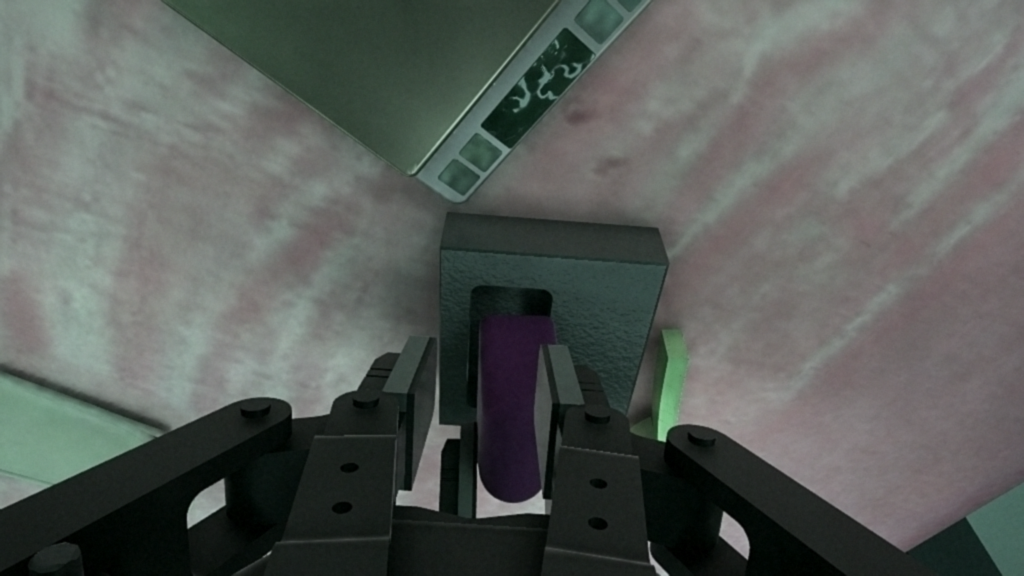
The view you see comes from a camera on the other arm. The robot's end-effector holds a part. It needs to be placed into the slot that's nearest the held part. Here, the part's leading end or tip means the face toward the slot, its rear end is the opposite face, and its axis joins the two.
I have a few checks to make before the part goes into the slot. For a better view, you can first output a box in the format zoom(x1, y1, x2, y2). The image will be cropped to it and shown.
zoom(350, 190, 620, 460)
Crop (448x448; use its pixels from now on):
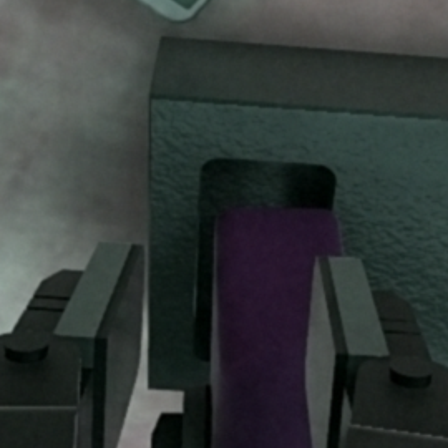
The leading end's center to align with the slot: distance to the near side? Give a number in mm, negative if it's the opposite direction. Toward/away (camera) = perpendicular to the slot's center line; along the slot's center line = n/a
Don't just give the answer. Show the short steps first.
Leading end at (270, 310), slot at (259, 271)
Gap along the axis ≈ 8.1 mm
Pushed straight in, it lands at (270, 286)
Its miss has a component of 14.7 px to the far side
Scale that way ≈ 3.0 px/mm
Offset = 14.7 / 3.0 = 4.9 mm
=> 4.9
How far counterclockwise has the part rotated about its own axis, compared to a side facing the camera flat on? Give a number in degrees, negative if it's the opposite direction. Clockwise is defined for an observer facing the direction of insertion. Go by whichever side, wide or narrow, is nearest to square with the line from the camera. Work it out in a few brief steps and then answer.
Across its leading end, its midline runs from (212, 310) to (327, 310)
Square to the camera, that would run from (212, 314) to (328, 306)
So it's rolled about 6° clockwise
=> -6
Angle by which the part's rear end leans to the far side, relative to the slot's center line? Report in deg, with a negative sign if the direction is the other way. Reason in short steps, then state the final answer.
If it were straight, the part would be seen about 46° from end-on
It's seen about 45° from end-on
Its rear end leans 46 - 45 = 1° to the near side, so its leading end points to the far side
=> -1
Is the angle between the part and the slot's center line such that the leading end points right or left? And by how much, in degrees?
4 deg left
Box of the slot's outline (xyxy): [191, 155, 339, 369]
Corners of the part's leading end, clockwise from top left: (215, 205), (340, 207), (316, 399), (209, 399)
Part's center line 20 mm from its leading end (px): (274, 374)
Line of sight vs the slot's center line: 43 deg
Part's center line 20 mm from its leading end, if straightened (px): (268, 375)
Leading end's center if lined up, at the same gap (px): (258, 295)
